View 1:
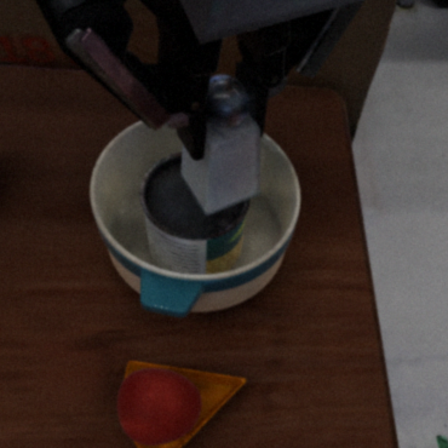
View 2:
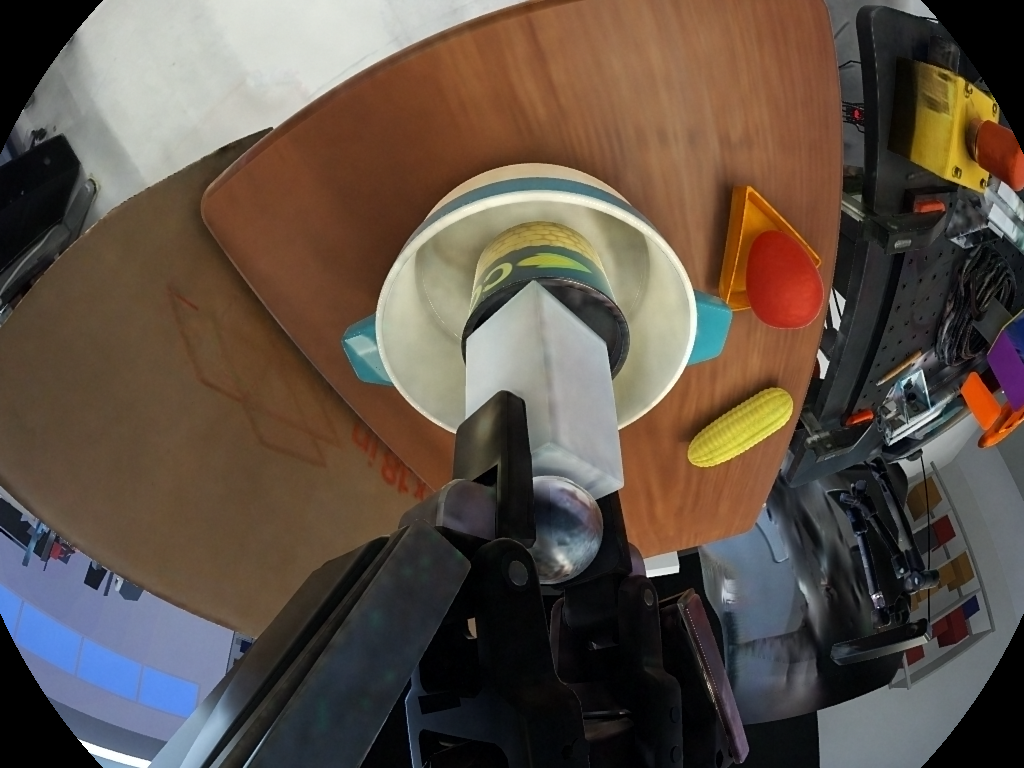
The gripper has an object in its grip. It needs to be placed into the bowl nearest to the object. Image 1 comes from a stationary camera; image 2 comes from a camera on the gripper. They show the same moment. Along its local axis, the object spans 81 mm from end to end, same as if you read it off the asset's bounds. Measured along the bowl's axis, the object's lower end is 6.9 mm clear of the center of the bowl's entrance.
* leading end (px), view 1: (220, 185)
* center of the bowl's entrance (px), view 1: (199, 187)
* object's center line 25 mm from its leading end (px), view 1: (221, 158)
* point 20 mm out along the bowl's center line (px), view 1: (199, 166)
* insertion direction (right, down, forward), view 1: [-0.19, 0.45, 0.87]
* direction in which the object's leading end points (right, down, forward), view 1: [-0.17, 0.45, 0.87]
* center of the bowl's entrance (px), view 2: (538, 355)
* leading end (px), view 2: (537, 339)
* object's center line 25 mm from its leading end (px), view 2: (540, 393)
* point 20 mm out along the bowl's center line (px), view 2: (540, 393)
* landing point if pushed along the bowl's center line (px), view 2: (536, 327)
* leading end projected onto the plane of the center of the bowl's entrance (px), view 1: (220, 192)

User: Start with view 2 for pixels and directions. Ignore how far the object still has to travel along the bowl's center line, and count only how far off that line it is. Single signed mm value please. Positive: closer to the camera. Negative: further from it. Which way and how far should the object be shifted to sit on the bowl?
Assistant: -13.0

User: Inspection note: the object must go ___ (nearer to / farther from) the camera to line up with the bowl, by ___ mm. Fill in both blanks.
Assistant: Farther from, 13.0 mm

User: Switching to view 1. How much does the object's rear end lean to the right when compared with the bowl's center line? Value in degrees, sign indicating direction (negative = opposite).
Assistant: -1

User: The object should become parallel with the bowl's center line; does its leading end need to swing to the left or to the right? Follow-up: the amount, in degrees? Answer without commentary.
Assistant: 1° left

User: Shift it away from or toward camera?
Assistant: Away

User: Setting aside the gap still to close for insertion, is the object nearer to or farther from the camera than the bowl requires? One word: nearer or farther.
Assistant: nearer
